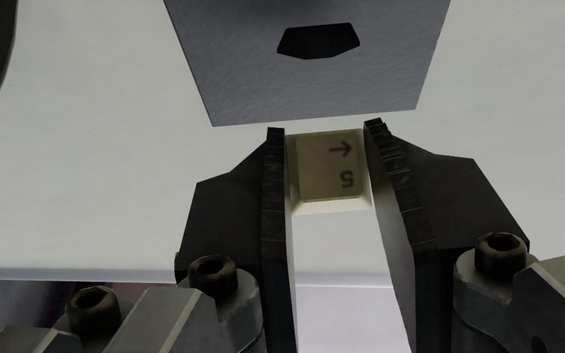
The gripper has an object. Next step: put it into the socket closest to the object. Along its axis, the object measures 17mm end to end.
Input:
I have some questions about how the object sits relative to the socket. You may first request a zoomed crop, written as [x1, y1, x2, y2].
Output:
[150, 10, 430, 290]
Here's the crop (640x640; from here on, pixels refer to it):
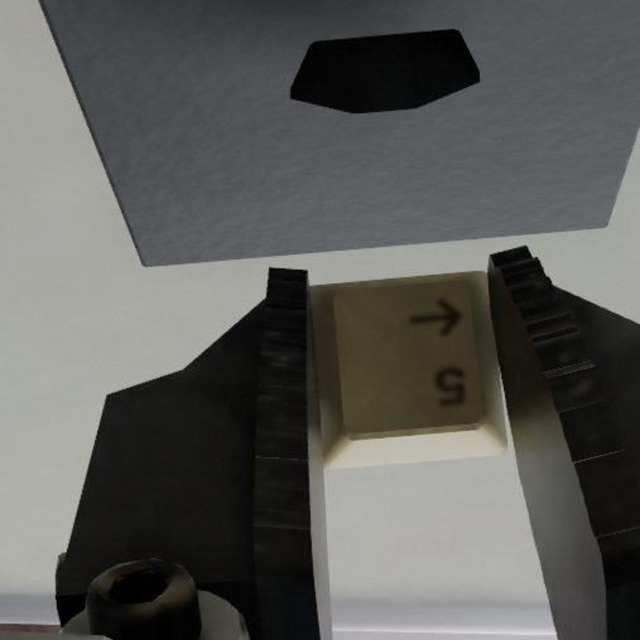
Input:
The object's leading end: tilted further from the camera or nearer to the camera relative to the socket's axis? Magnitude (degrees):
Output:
Nearer, 3°
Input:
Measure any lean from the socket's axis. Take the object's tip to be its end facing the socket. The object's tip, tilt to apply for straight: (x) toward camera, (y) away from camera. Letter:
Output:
y
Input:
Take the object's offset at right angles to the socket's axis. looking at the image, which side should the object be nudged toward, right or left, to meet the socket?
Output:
right
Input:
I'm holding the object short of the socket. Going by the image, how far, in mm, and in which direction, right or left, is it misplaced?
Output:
1 mm, left
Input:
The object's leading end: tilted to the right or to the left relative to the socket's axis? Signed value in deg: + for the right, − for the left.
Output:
0
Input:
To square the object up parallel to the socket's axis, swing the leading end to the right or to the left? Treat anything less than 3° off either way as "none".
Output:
none
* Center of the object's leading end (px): [395, 272]
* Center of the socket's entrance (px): [384, 74]
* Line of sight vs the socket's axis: 60°
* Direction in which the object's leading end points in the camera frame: [-0.08, -0.96, 0.27]
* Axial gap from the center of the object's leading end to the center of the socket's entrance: 21 mm
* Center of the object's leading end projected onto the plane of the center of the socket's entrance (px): [376, 72]
